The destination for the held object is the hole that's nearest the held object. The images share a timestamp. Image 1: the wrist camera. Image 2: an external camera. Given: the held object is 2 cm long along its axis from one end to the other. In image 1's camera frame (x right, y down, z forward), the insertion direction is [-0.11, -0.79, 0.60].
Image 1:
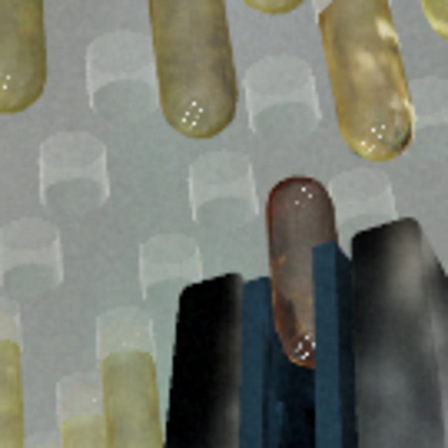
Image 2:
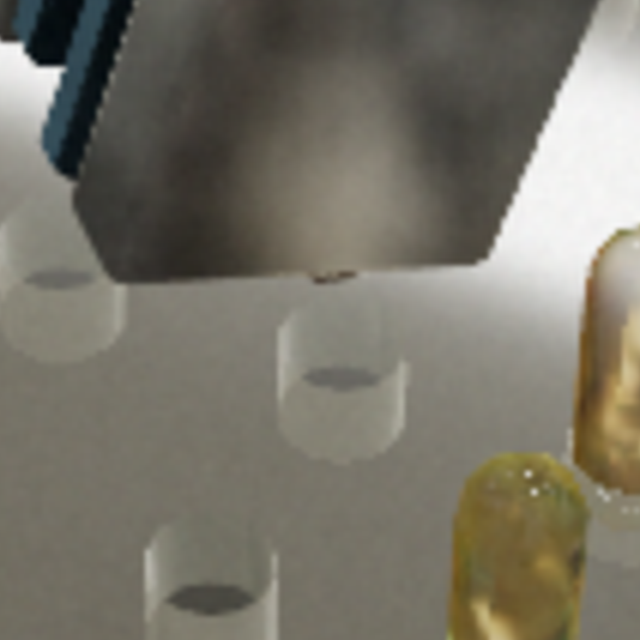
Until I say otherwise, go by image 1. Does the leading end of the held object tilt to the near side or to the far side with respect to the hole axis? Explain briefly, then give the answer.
Leading end at [296, 183]
10 mm back along its center line: [305, 270]
If it were straight, that would be at [312, 278]
The difference has a component of 8.3 px to the near side
At about 5.86 px/mm, that's 8.3 / 5.86 = 1.4 mm
Its rear end leans asin(1.4 / 10) = 8° that way, so its leading end points to the far side
So: far side

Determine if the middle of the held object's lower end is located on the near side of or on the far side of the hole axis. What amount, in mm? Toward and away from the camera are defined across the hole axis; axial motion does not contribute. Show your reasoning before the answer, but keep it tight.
Image 1: leading end at [296, 183], hole at [285, 122]
Image 2: leading end at [314, 265], hole at [343, 342]
Let g be the gap along the axis, d the offset away from image 1's camera, and s the offset to the right in image 1
s ≈ 0.1 mm
In image 1 it looks 5.6 mm out along the axis: 0.81 g + 0.58 d = 5.6
In image 2 it looks -1.5 mm across the axis (right is positive): -1.0 d + 0.1 s = -1.5
Solving: g = 5.8 mm, d = 1.5 mm
So: far side, 1.5 mm
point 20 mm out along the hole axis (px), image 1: [317, 312]
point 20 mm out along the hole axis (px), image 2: [352, 57]
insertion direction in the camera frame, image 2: [-0.04, 0.61, 0.79]
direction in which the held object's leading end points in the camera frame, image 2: [-0.18, 0.65, 0.74]
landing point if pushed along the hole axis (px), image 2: [312, 344]
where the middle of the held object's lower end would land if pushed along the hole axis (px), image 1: [287, 131]
